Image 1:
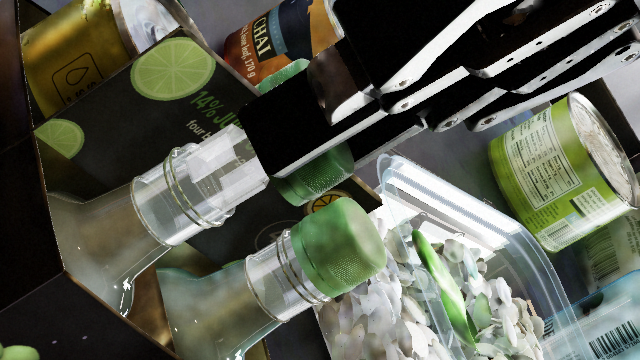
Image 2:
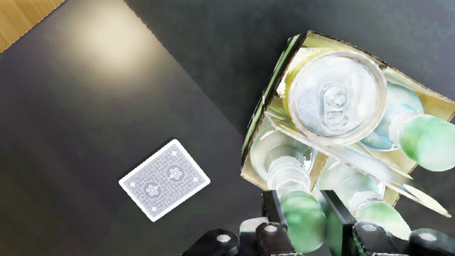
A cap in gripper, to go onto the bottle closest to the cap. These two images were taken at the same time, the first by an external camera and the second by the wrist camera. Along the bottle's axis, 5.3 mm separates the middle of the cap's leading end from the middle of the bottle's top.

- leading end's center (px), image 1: [276, 168]
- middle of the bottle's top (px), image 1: [248, 155]
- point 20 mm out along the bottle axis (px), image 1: [305, 120]
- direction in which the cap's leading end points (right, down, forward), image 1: [-0.83, 0.50, 0.27]
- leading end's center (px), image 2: [296, 212]
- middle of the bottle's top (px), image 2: [291, 195]
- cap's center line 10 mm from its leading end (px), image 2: [299, 221]
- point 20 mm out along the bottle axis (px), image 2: [296, 214]
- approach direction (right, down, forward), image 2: [0.09, -0.24, 0.97]
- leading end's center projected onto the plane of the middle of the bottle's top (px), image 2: [295, 207]
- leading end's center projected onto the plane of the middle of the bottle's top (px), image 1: [261, 177]
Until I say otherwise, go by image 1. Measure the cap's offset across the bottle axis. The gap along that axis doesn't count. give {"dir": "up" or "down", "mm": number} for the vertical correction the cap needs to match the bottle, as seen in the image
{"dir": "up", "mm": 7}
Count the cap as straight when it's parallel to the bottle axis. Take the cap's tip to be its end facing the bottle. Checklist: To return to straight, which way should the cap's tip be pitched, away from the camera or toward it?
The tip should be pitched 4° away from the camera.
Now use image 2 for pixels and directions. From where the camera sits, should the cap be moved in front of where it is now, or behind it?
in front
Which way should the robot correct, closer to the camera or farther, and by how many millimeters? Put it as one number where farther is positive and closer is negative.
-7 mm
